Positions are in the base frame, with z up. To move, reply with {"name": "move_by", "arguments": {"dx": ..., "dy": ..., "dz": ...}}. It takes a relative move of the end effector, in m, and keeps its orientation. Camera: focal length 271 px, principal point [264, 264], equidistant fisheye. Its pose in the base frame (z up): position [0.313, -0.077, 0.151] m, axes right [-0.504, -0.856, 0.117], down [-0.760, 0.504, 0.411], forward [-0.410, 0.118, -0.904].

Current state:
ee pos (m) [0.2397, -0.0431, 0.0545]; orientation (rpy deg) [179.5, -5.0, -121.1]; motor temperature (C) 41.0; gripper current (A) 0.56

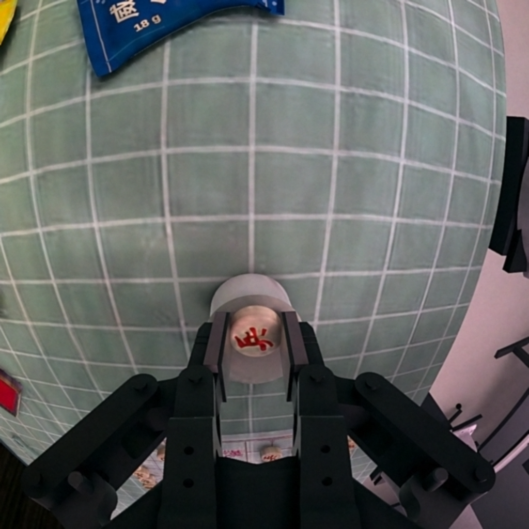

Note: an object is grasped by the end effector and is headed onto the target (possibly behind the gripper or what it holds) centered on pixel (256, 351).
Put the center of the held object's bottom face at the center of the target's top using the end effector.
{"name": "move_by", "arguments": {"dx": -0.0164, "dy": 0.0096, "dz": -0.0017}}
